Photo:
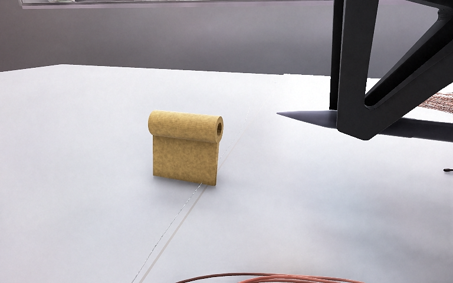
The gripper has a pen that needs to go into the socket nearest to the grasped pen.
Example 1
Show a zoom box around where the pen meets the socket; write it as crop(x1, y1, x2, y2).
crop(160, 40, 320, 200)
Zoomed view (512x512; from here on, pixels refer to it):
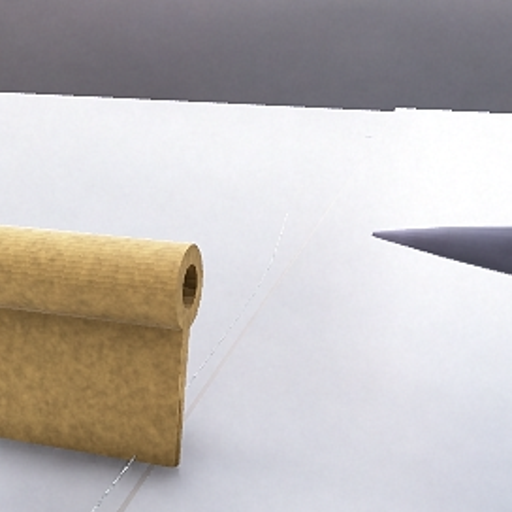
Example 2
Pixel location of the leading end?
(372, 233)
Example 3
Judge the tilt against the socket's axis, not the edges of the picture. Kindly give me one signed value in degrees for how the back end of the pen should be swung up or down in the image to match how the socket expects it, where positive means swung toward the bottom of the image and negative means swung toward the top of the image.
-2°
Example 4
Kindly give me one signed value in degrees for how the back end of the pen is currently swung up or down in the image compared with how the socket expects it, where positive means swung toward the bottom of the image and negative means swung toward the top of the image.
+2°
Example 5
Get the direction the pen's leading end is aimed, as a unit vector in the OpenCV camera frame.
[-0.94, -0.15, 0.30]
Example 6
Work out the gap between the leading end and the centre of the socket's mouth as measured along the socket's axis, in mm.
31
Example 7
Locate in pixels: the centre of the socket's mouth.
(190, 287)
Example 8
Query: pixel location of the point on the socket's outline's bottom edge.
(187, 310)
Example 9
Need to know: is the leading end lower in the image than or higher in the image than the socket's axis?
Higher
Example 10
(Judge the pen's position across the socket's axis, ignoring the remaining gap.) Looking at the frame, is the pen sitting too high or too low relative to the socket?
Too high
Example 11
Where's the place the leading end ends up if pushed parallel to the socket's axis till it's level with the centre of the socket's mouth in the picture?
(189, 217)
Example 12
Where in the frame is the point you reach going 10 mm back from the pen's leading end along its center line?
(435, 241)
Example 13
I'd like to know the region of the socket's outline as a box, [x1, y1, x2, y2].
[182, 264, 197, 310]
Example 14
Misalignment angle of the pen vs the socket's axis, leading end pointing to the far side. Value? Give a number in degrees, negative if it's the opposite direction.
2
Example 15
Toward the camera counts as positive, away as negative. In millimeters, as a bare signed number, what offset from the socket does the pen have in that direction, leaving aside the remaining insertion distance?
4
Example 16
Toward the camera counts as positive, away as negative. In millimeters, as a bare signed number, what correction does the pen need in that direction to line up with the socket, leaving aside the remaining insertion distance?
-4
